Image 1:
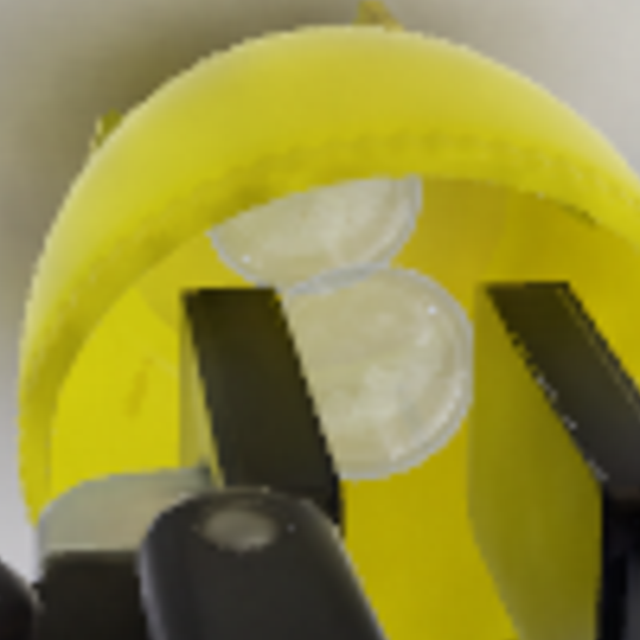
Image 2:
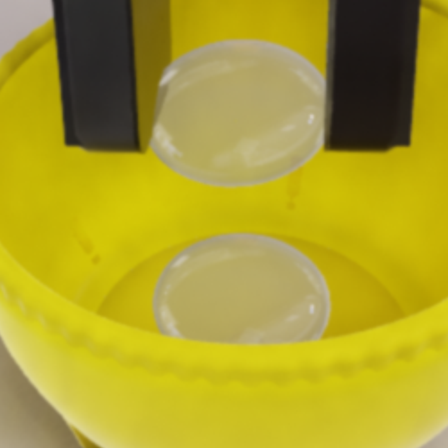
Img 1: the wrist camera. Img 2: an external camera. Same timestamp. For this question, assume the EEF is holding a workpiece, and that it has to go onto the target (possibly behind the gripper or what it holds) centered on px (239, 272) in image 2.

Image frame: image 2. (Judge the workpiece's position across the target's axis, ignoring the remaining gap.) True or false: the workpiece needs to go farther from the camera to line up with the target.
False
